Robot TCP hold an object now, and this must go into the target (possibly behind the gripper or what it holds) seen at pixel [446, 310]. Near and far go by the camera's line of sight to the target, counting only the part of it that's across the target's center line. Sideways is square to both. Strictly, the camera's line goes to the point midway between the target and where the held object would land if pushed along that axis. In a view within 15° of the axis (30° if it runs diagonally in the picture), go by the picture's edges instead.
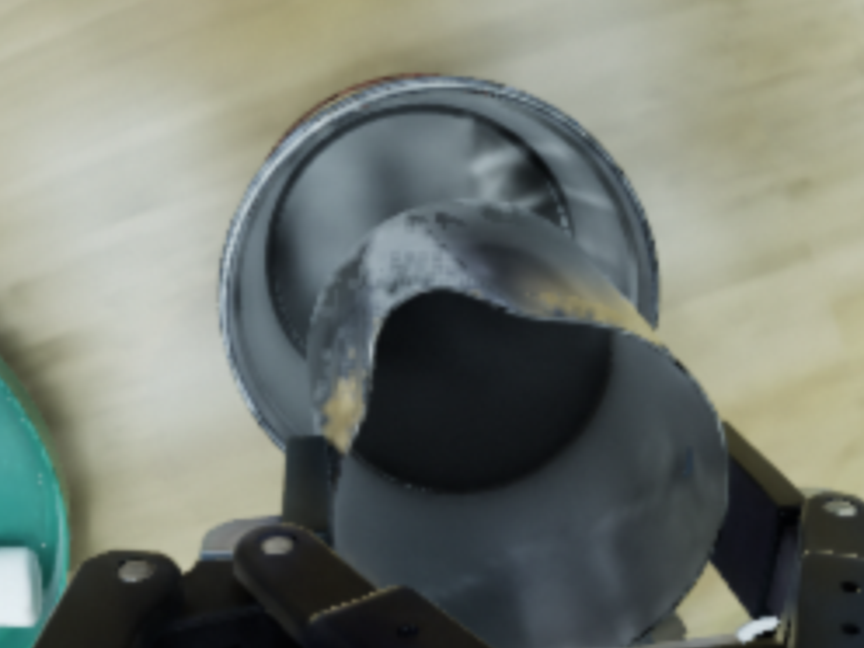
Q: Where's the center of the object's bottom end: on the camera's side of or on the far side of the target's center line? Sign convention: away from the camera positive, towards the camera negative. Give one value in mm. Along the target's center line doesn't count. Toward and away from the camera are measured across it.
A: 12.2

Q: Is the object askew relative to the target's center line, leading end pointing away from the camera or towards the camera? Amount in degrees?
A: 0°

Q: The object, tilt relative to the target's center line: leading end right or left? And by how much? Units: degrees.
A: 0°

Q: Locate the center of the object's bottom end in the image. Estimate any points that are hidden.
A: (465, 355)

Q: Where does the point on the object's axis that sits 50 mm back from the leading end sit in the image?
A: (500, 434)

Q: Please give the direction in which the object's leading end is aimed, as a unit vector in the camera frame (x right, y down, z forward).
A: [0.00, -0.30, 0.95]

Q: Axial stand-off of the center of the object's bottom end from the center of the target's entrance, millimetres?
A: Hard to tell at this size: roughly 0 to 13 mm. A closer look would help.

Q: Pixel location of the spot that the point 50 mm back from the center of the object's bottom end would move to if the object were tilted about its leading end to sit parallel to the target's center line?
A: (500, 433)

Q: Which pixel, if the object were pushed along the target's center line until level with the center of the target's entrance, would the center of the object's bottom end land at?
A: (464, 353)
